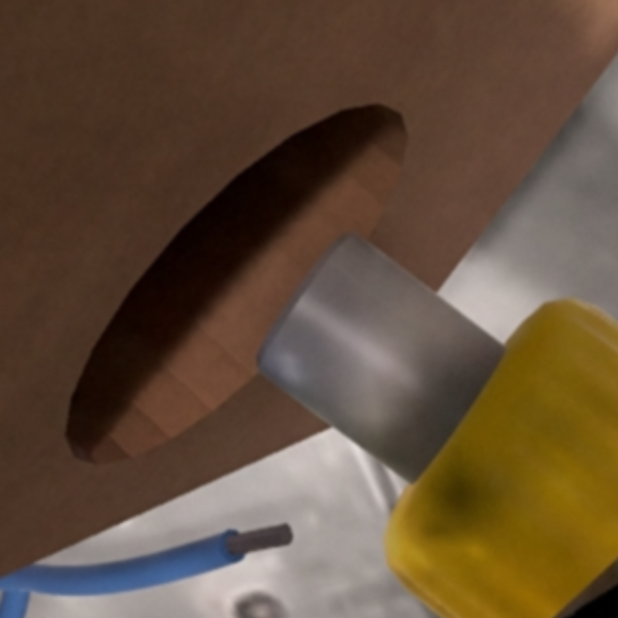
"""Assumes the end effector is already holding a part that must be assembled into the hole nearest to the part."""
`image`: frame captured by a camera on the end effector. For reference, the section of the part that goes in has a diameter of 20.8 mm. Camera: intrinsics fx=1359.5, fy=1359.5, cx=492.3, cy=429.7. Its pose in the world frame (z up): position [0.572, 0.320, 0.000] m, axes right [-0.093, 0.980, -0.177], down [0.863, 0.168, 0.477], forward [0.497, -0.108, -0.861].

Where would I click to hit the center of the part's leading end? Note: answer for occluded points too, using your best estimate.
[297, 295]
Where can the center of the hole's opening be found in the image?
[246, 292]
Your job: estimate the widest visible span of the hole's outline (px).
469 px
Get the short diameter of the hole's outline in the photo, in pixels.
155 px
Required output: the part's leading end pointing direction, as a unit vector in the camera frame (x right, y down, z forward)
[-0.80, -0.60, -0.08]
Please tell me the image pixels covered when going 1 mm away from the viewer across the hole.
5.6
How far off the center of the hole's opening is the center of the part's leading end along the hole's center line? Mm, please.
1 mm
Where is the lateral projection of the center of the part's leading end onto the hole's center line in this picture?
[265, 308]
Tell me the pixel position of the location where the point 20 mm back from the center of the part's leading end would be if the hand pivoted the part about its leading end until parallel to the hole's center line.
[547, 520]
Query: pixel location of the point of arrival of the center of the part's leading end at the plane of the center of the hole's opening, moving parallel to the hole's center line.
[279, 278]
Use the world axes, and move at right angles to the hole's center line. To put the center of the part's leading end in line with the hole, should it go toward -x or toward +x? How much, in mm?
0 mm
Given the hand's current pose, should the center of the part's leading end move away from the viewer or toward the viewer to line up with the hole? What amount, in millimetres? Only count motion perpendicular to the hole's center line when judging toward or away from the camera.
Toward, 3 mm
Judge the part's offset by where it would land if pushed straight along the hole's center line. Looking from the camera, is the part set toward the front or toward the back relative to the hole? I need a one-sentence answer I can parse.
It is set toward the back.
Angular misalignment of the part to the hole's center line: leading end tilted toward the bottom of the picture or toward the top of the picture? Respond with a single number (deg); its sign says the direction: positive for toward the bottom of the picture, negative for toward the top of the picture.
6
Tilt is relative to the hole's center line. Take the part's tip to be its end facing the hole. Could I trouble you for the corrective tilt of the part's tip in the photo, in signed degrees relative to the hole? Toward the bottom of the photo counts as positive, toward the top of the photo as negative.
-6°
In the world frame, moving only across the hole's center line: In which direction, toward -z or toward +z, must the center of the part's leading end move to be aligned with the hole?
+z
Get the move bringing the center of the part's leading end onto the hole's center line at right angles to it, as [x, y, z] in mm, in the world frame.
[-0.3, -0.9, 3.2]
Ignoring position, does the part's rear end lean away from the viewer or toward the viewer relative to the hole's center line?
Away
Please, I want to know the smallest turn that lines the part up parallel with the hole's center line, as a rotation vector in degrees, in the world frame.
[11, -6, 1]
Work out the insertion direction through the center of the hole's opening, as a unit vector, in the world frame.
[-0.44, -0.85, -0.29]
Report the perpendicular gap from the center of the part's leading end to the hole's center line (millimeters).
3 mm
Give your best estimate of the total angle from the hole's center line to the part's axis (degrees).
13 deg
